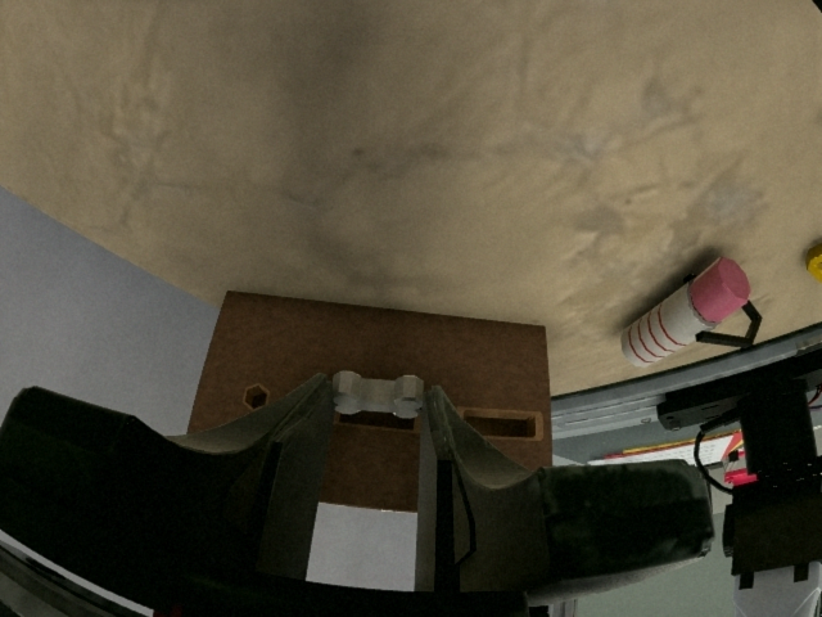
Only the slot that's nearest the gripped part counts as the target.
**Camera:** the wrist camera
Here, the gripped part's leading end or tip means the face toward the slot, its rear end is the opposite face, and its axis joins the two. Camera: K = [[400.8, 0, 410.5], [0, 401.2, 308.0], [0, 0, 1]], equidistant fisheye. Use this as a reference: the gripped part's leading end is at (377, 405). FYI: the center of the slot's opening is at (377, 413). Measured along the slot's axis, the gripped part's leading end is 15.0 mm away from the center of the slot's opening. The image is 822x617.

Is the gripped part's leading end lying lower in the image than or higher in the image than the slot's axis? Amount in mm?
Lower, 0.4 mm
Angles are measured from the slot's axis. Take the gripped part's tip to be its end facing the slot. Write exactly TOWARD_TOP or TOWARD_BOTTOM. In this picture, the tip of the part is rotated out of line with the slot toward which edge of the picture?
TOWARD_BOTTOM
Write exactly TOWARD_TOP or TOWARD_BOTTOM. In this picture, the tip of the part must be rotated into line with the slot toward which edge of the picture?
TOWARD_TOP
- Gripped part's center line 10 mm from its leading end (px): (377, 393)
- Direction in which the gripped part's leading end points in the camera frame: [-0.08, 0.62, 0.78]
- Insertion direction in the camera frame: [-0.09, 0.49, 0.87]
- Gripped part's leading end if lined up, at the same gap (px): (377, 404)
